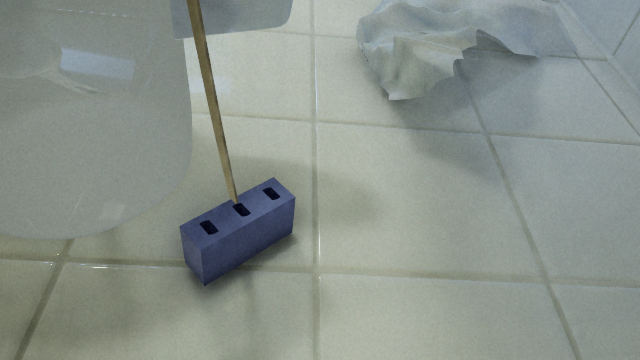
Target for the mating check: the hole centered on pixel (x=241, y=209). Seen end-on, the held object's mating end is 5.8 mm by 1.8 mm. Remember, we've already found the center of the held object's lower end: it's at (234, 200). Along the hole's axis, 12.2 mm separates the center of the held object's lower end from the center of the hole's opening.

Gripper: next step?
Tilt the held object's tail end 5° right and 4° to the far side, pivoting on its lower end. Shift the held object 3.0 mm right and 5.6 mm to the far side. Then slide it straight in.
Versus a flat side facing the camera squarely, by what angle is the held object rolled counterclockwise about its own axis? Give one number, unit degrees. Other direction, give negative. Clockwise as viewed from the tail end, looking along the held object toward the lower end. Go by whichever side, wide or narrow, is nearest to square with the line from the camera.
29
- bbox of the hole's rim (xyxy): [232, 203, 250, 216]
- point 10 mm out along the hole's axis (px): (241, 193)
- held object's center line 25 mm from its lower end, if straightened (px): (232, 154)
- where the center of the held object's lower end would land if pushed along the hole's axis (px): (234, 219)
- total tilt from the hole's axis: 6°
